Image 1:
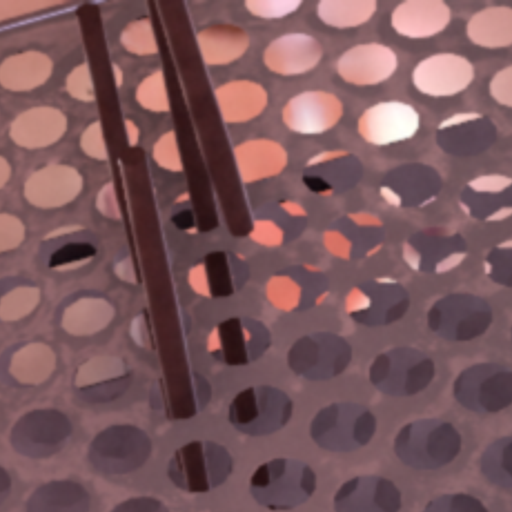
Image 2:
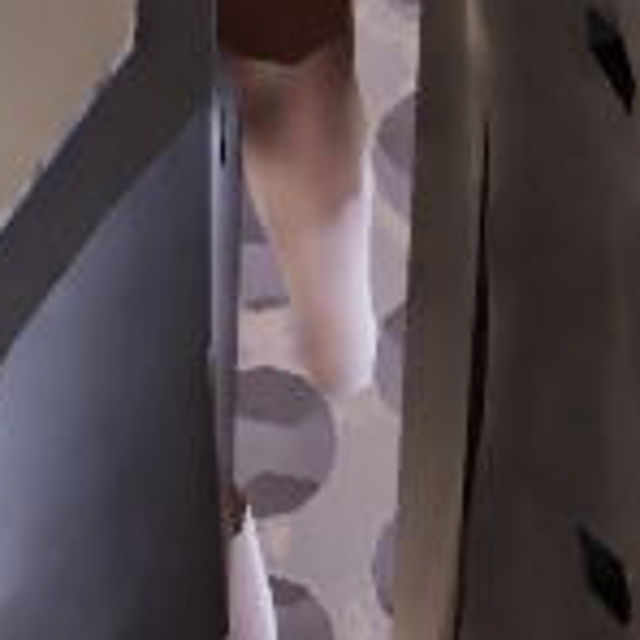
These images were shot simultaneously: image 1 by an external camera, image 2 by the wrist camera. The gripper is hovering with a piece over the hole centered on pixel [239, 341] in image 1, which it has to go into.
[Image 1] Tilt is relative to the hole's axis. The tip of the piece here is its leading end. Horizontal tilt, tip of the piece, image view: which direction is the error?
Right

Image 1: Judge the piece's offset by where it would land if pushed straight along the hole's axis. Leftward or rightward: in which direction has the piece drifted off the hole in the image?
Rightward

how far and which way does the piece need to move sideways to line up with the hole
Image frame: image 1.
2.9 mm left

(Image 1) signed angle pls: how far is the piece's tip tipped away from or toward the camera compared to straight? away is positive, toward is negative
+3°

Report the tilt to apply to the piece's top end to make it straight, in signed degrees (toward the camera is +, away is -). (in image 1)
-3°

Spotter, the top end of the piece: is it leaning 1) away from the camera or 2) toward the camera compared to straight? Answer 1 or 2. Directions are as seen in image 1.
2

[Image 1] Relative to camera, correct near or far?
Far

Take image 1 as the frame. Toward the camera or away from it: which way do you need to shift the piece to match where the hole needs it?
Away
